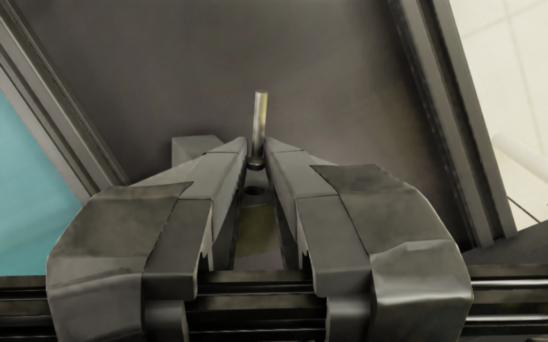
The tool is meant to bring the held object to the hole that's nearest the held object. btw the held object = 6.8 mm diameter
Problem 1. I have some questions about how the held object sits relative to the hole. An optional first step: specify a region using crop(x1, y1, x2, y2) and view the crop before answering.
crop(180, 70, 330, 220)
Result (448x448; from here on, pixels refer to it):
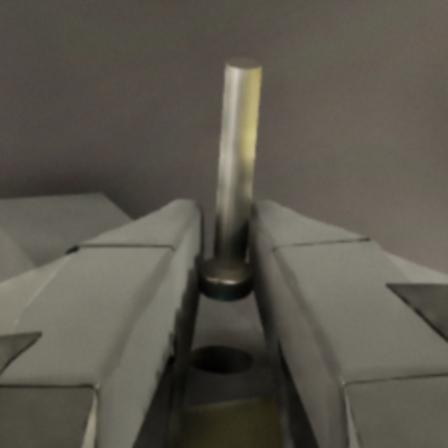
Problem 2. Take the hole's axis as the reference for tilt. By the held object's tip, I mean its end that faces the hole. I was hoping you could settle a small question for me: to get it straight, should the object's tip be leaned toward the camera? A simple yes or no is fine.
Yes
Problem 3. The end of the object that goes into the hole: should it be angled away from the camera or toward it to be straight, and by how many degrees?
Toward the camera, 7°
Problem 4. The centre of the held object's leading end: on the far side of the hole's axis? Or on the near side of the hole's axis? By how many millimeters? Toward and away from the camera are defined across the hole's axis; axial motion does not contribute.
2.7 mm to the near side
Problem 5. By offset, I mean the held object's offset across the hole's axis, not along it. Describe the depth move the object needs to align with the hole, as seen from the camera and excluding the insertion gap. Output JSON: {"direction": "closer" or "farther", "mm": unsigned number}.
{"direction": "farther", "mm": 2.7}
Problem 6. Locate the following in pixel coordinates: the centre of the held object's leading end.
[224, 289]
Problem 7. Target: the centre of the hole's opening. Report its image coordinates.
[220, 359]
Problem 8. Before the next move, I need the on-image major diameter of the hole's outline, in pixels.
68
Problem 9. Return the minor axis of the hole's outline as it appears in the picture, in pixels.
28
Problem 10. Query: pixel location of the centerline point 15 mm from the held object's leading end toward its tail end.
[233, 176]
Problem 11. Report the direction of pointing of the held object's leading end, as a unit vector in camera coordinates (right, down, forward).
[-0.08, 0.87, 0.48]
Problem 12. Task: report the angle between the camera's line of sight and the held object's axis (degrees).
62
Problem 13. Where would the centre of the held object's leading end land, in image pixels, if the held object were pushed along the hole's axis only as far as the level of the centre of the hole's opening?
[219, 368]
